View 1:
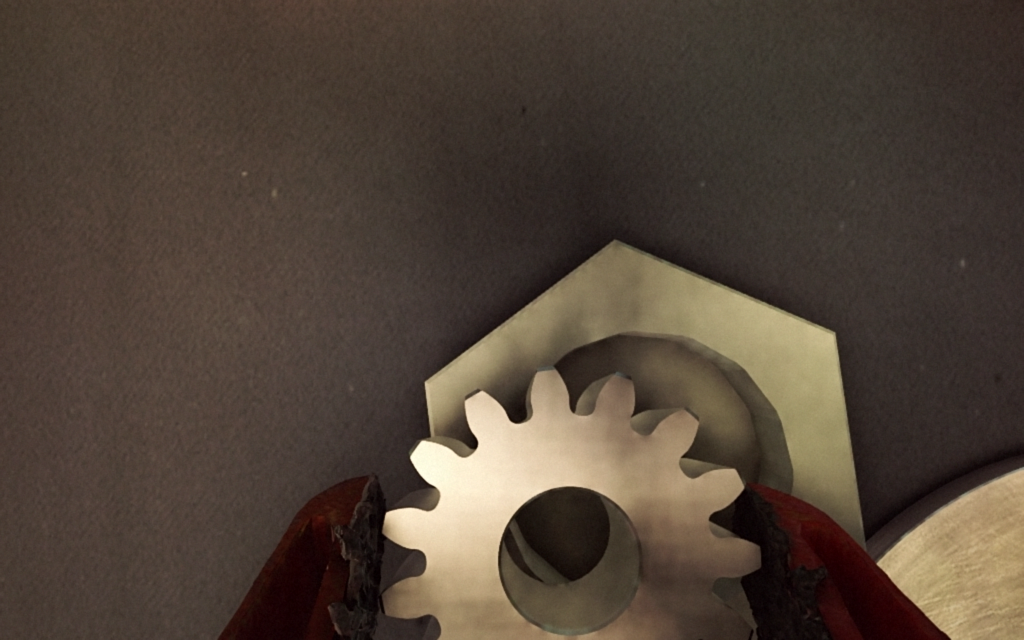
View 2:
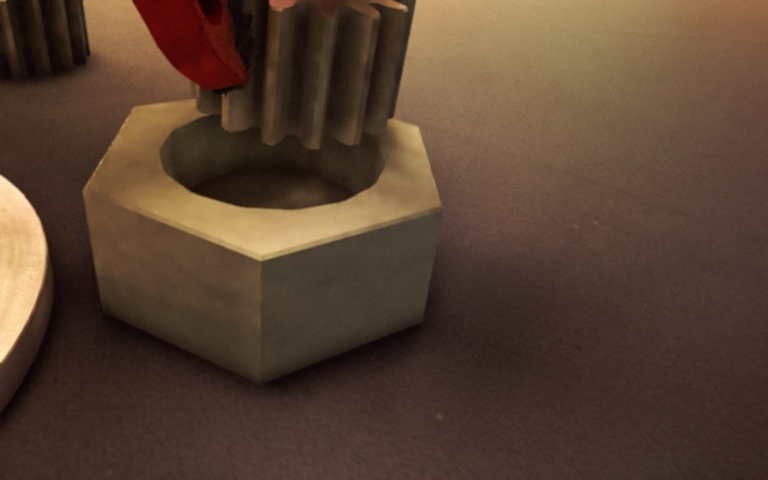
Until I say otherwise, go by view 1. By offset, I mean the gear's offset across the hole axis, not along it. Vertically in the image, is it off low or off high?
Low
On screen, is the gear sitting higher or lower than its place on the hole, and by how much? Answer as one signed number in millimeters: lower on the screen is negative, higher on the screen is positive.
-6.3 mm
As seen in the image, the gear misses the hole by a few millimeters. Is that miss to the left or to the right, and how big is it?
To the left, 13.7 mm
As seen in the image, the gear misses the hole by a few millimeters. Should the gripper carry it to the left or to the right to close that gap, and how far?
To the right, 13.7 mm
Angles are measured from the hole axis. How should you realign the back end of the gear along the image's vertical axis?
Tilt it down
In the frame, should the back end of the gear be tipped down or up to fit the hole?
down
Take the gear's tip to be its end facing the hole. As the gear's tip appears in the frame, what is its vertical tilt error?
Tip tilted down
